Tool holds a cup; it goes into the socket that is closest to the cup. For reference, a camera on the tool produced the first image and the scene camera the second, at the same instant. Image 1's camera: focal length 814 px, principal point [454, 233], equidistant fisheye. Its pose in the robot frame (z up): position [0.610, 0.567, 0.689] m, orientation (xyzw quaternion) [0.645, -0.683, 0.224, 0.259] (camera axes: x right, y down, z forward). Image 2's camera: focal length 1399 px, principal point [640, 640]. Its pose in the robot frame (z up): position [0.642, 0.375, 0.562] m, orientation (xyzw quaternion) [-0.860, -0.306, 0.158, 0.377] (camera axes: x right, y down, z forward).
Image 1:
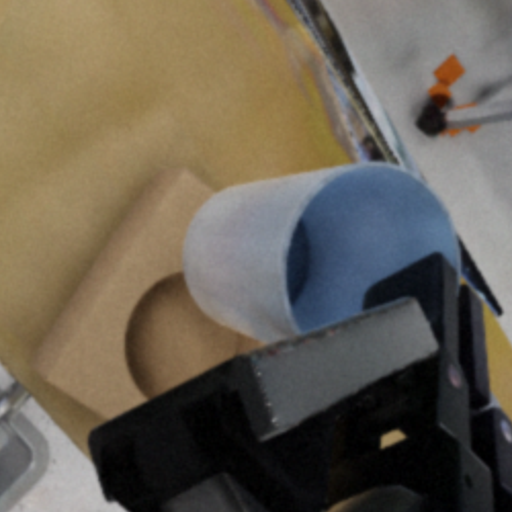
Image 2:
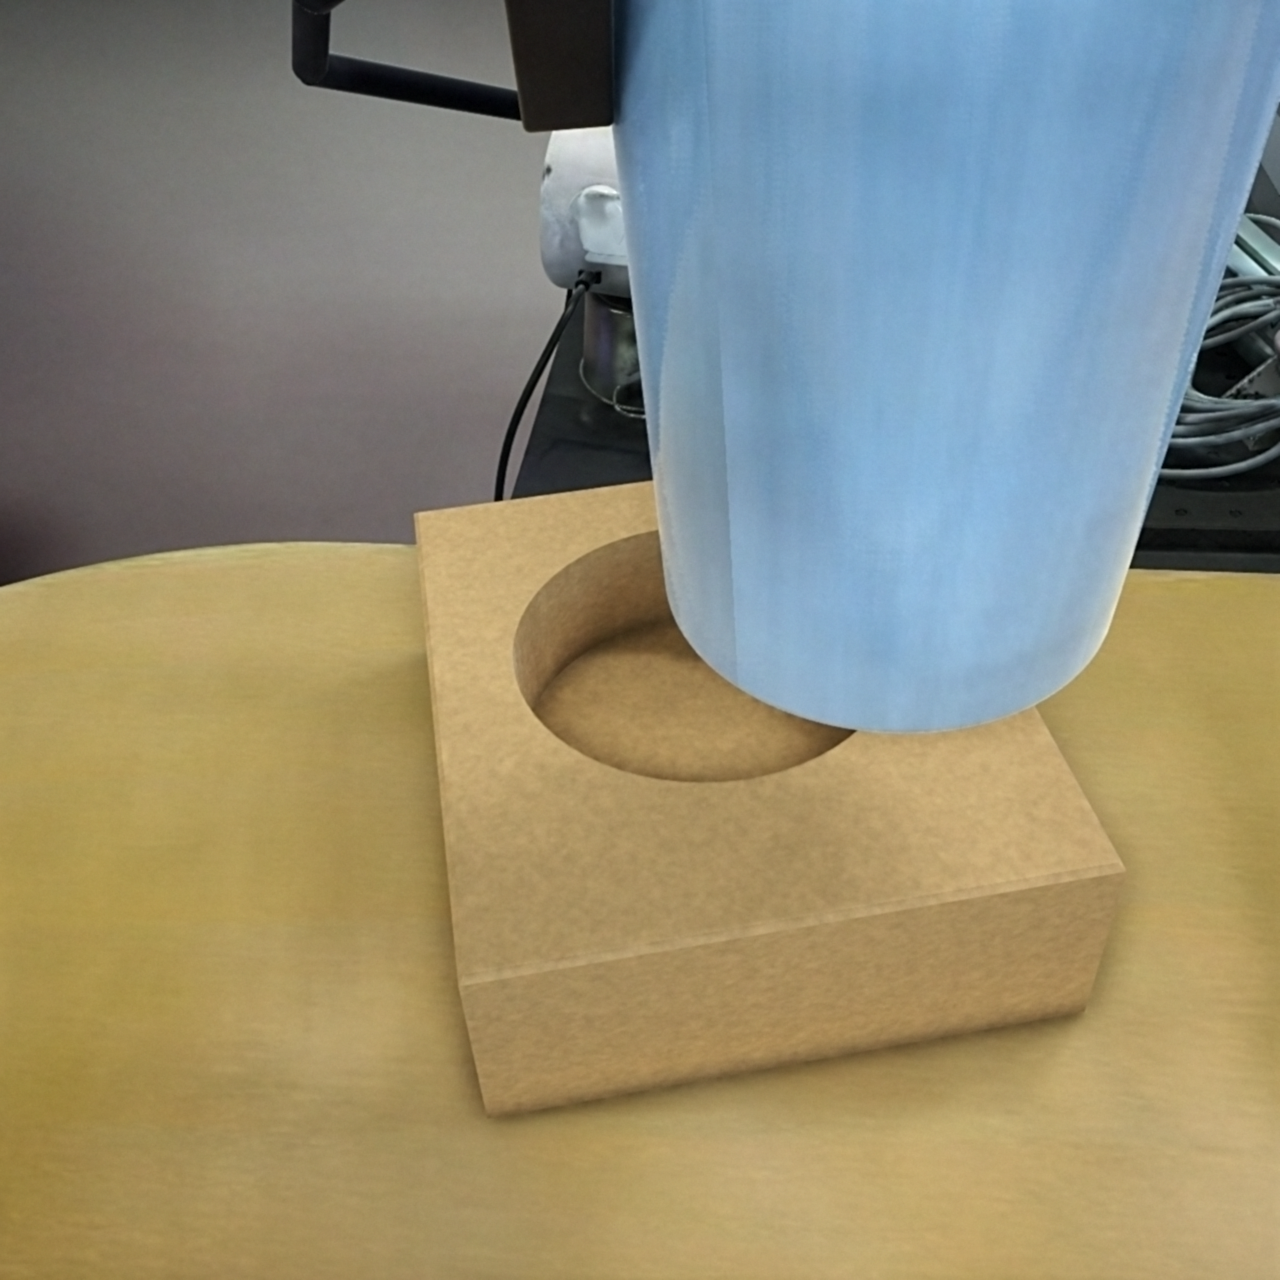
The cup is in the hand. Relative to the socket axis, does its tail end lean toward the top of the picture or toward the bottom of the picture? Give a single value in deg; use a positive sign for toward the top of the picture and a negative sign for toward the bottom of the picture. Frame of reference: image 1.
0
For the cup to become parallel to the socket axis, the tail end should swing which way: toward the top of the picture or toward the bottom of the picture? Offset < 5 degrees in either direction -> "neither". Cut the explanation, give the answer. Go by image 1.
neither
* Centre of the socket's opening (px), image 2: [703, 641]
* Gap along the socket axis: 29 mm
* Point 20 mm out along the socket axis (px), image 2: [701, 508]
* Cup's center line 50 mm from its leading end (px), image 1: [341, 267]
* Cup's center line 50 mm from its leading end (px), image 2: [935, 43]
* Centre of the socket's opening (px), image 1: [193, 343]
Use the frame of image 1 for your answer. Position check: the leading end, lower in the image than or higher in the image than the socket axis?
Higher
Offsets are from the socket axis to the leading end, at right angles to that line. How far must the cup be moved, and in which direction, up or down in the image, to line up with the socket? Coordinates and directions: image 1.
29 mm down
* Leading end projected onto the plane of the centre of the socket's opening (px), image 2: [864, 784]
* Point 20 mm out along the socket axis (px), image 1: [218, 353]
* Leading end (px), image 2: [884, 581]
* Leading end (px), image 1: [247, 257]
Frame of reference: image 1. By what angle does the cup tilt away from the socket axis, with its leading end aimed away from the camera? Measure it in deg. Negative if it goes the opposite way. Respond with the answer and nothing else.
-1
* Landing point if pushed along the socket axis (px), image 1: [209, 252]
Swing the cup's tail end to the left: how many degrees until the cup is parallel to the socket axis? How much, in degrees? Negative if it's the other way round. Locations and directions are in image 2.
0
